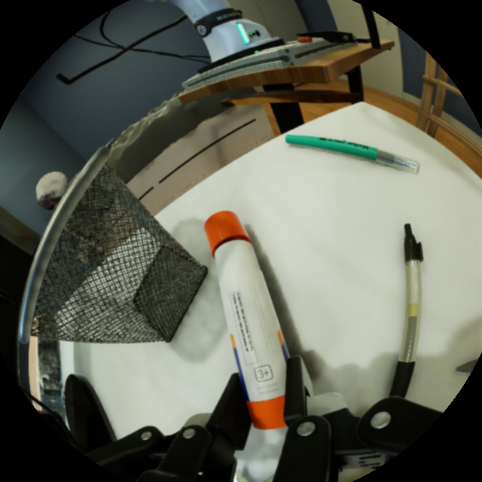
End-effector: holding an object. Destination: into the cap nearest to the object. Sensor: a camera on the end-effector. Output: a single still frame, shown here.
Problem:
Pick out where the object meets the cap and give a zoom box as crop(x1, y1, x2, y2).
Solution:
crop(120, 180, 380, 440)
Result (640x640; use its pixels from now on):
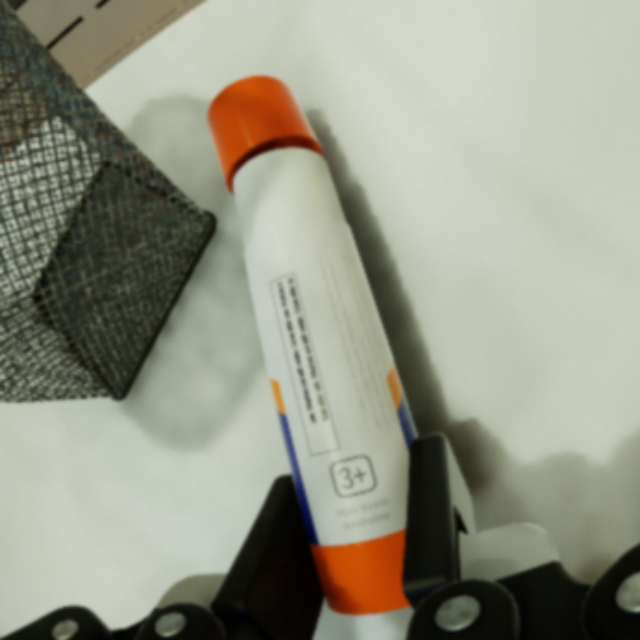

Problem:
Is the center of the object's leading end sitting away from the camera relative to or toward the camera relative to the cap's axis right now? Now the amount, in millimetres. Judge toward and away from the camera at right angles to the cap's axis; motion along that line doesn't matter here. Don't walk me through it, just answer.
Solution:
toward, 2.8 mm

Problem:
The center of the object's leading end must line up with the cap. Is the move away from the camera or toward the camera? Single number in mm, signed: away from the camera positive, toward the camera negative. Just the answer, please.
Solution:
2.8
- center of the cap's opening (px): [276, 171]
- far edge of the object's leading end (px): [290, 202]
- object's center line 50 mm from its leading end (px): [331, 372]
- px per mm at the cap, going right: 3.7
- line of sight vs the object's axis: 55.5°
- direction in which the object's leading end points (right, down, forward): [-0.23, -0.76, 0.61]
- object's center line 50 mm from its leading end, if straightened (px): [360, 362]
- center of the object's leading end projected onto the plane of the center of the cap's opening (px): [274, 165]
